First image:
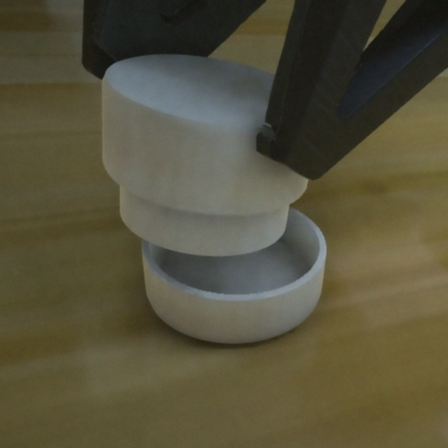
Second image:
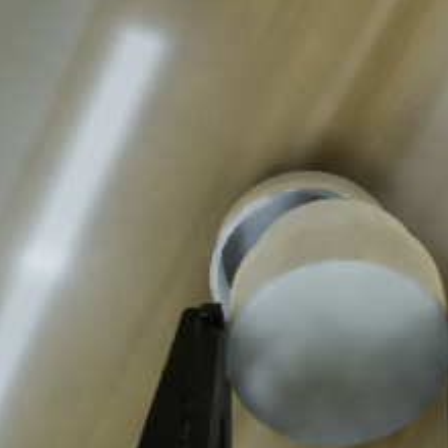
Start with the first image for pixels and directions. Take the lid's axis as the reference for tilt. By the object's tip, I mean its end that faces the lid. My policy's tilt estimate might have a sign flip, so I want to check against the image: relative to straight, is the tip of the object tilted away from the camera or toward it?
The tip is tilted toward the camera.
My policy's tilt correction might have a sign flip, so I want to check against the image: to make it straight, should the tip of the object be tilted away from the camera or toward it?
The tip should be tilted away from the camera.
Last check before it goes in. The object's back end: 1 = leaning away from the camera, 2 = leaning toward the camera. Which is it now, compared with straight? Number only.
1
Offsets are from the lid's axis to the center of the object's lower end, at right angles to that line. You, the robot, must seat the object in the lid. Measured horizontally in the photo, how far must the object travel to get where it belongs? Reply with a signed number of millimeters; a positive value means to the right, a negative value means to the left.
+6 mm
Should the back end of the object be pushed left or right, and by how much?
Left, 5°
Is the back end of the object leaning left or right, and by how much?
Right, 5°
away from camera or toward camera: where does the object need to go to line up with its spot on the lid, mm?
toward camera, 2 mm
